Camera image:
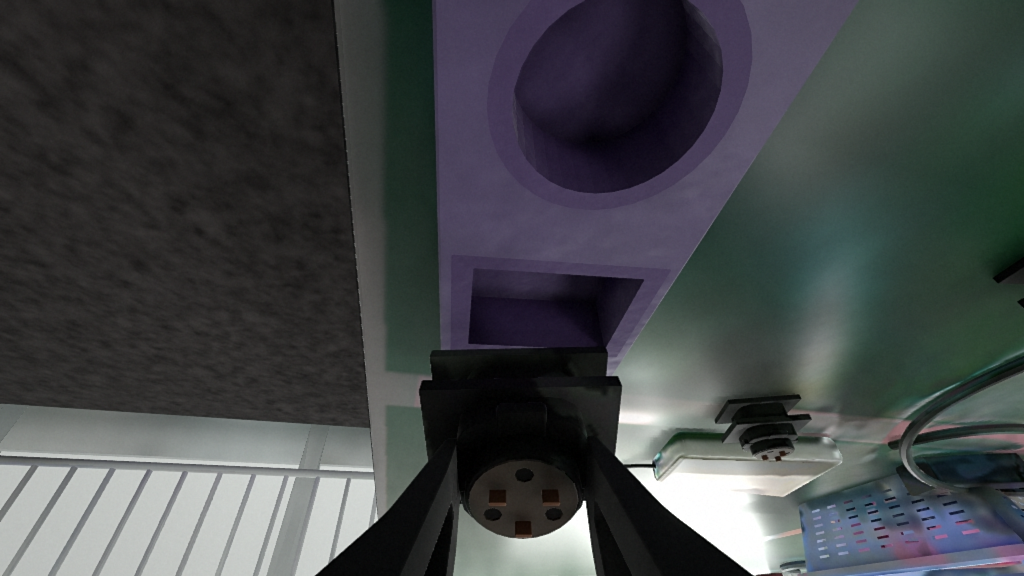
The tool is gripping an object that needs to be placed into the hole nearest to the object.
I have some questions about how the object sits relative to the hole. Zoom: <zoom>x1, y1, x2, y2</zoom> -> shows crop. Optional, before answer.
<zoom>300, 166, 710, 576</zoom>
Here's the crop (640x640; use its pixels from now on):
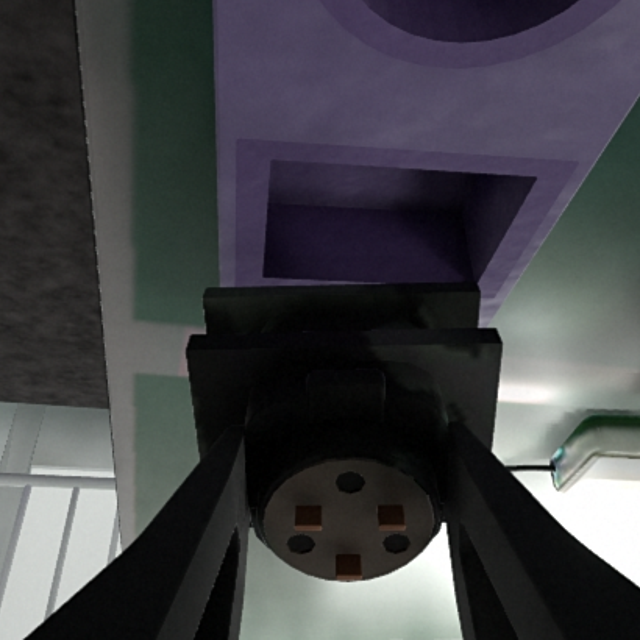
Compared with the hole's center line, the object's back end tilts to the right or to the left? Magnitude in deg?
right, 1°
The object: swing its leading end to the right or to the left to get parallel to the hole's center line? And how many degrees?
right, 1°
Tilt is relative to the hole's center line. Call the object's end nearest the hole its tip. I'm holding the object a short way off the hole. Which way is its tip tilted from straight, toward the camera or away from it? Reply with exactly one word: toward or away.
away
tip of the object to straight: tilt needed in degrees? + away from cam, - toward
-27°
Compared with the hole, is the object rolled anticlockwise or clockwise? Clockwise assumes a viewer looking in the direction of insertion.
anticlockwise
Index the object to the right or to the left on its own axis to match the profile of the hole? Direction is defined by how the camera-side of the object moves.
right
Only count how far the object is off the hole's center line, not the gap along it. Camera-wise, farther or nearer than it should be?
Farther
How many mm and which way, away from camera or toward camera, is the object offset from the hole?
6.6 mm away from the camera.
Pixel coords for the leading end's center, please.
(342, 370)
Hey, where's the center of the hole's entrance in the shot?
(387, 232)
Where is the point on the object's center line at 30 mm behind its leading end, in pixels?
(347, 492)
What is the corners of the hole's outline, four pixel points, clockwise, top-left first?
(270, 159), (538, 176), (475, 287), (262, 277)
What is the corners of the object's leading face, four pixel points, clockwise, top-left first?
(204, 286), (477, 280), (463, 444), (223, 450)
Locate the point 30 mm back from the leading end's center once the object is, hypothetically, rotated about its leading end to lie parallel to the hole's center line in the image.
(348, 535)
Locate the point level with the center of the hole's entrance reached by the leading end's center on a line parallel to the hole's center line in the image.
(338, 252)
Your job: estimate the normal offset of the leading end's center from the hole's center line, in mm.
13.2 mm
